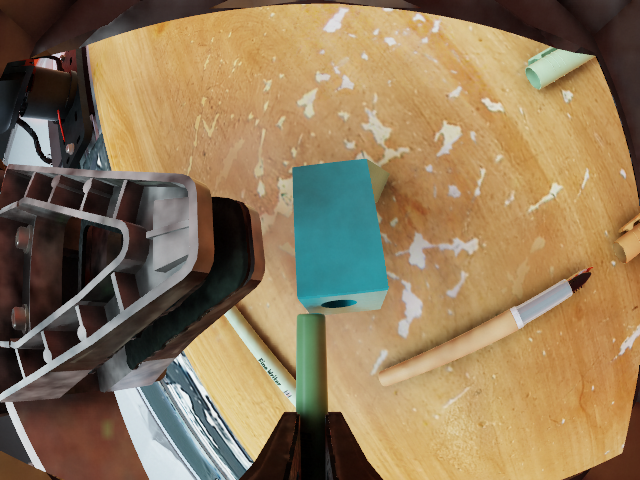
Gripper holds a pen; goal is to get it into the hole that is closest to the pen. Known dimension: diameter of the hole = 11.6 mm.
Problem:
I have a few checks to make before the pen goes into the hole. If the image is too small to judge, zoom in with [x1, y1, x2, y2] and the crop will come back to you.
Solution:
[250, 290, 390, 430]
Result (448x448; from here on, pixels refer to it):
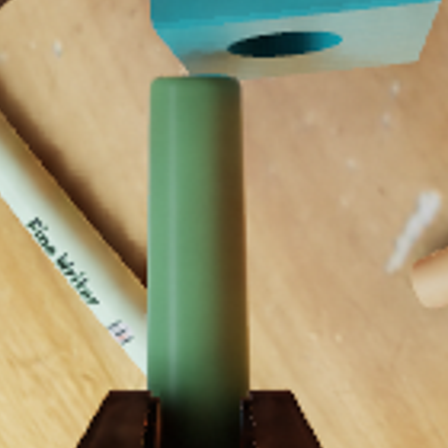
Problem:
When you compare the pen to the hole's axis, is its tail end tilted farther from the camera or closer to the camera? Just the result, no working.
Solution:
farther
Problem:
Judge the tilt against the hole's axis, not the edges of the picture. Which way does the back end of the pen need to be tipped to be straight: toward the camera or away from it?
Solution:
The back end needs to be tipped toward the camera.
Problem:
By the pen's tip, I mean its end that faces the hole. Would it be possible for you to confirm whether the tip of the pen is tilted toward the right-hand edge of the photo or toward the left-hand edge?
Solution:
It is tilted toward the right-hand edge.
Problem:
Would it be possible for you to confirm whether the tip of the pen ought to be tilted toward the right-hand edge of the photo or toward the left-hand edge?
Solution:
It ought to be tilted toward the left-hand edge.
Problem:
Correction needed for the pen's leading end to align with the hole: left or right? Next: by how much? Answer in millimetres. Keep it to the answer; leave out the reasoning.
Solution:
9.1 mm right
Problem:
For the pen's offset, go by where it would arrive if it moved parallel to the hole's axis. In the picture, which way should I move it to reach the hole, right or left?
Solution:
right
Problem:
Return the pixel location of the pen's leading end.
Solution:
x=195, y=75
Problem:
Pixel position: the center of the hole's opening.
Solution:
x=284, y=45
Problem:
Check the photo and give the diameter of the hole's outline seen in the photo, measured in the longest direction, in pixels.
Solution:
116
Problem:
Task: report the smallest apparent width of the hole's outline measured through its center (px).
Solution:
24
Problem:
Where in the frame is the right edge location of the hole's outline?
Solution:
x=342, y=40
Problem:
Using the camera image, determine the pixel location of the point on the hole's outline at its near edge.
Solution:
x=286, y=31
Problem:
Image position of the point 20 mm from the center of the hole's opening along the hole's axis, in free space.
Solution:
x=302, y=244
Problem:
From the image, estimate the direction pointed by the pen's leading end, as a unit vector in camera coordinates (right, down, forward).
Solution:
[-0.01, -0.96, 0.27]
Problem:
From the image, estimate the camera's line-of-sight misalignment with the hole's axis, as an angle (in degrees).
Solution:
78
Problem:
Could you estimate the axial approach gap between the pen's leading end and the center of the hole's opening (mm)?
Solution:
2.1
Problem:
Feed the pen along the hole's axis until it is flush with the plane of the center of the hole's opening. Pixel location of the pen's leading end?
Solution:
x=194, y=55
